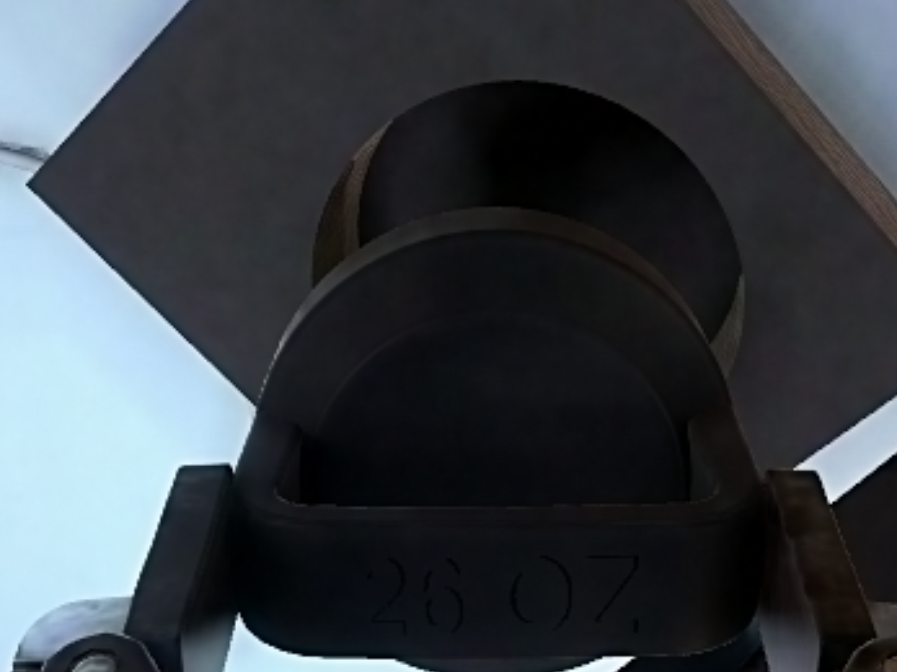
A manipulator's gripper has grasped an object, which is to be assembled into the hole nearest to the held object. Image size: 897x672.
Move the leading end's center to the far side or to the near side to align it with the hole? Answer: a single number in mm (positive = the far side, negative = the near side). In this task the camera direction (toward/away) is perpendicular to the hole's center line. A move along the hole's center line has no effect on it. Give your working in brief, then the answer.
Leading end at [495, 433], hole at [523, 300]
Gap along the axis ≈ 31.3 mm
Pushed straight in, it lands at [523, 360]
Its miss has a component of 55.2 px to the far side
Scale that way ≈ 4.99 px/mm
Offset = 55.2 / 4.99 = 11.1 mm
Answer: -11.1
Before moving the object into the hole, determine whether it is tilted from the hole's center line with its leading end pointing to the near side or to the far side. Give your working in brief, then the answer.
If it were straight, the object would be seen about 28° from end-on
It's seen about 21° from end-on
Its tail end leans 28 - 21 = 7° to the near side, so its leading end points to the far side
Answer: Far side
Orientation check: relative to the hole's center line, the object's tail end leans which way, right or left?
Right
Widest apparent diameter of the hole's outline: 437 px
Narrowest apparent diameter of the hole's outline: 404 px
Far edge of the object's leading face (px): [422, 625]
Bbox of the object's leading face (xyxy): [264, 206, 723, 634]
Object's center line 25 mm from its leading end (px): [496, 495]
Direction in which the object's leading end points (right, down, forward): [-0.02, -0.35, 0.94]
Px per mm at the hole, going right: 5.5
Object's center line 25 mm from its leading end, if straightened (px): [467, 506]
